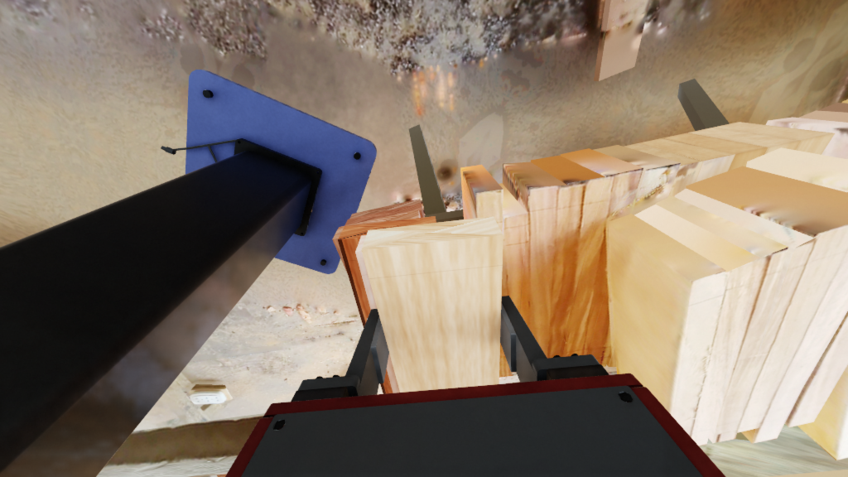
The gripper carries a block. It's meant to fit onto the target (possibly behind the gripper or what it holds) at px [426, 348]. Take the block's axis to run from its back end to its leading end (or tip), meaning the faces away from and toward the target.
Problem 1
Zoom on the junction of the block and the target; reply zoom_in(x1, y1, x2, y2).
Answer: zoom_in(210, 17, 670, 477)
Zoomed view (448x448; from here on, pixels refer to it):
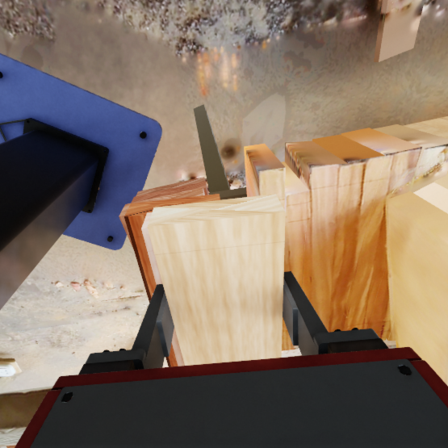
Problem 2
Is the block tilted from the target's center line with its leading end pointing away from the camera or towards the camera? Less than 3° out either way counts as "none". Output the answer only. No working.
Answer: none
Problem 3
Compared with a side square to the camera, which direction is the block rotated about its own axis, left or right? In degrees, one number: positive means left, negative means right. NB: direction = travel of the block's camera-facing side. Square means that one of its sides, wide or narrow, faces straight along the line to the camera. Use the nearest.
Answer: +1
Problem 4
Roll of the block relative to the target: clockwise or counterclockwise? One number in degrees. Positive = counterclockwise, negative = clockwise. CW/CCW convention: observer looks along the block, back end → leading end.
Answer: +1
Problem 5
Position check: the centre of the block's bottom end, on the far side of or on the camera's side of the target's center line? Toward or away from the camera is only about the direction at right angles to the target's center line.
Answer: Camera's side
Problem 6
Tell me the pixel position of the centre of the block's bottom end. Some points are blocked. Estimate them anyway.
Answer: [227, 312]
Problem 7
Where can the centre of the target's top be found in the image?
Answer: [210, 322]
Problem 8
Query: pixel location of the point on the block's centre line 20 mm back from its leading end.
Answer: [229, 335]
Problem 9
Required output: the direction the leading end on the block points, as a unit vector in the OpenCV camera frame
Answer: [-0.01, -0.50, 0.87]
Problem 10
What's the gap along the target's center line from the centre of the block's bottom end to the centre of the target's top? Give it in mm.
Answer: 9.2 mm
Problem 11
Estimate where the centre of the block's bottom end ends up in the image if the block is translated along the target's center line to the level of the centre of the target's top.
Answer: [226, 303]
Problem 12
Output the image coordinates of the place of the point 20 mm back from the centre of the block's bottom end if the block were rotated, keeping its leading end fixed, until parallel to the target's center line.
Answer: [230, 334]
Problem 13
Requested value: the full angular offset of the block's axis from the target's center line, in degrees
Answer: 1°
